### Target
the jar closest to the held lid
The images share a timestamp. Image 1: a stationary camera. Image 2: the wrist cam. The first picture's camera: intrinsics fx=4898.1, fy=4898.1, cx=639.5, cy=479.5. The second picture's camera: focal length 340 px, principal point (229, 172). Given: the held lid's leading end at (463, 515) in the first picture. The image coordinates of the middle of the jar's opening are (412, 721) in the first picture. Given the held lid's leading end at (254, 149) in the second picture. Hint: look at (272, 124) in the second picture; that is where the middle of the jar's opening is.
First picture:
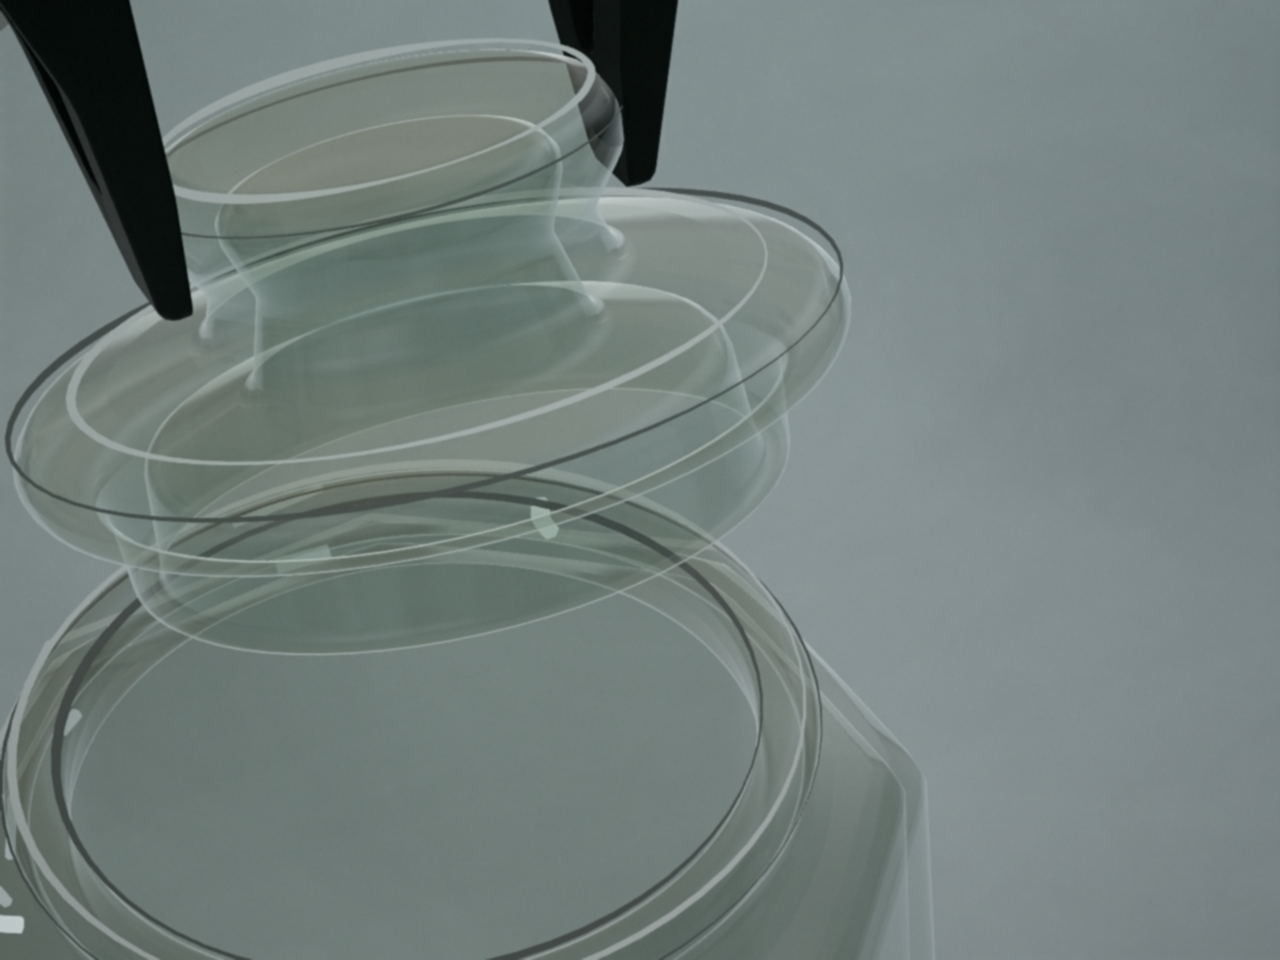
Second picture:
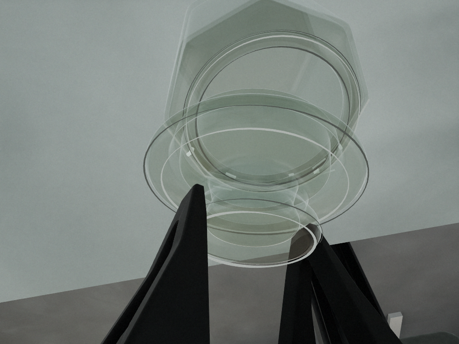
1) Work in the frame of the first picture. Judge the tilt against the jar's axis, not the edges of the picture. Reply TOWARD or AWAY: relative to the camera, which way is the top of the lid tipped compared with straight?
AWAY
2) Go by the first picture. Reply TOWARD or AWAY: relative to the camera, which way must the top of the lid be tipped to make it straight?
TOWARD
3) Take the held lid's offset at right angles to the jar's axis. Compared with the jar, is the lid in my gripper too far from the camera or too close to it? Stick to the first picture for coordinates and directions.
It's too far from the camera.
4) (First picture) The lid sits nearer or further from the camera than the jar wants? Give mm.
Further, 9.0 mm.
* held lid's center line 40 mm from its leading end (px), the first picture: (386, 188)
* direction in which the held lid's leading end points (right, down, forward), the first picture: [0.20, 0.91, 0.35]
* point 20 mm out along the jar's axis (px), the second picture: (279, 144)
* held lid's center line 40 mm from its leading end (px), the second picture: (251, 224)
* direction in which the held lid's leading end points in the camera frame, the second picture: [0.08, -0.81, 0.58]
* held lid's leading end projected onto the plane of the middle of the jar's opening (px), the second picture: (249, 127)
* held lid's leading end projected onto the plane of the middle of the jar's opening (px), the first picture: (480, 660)
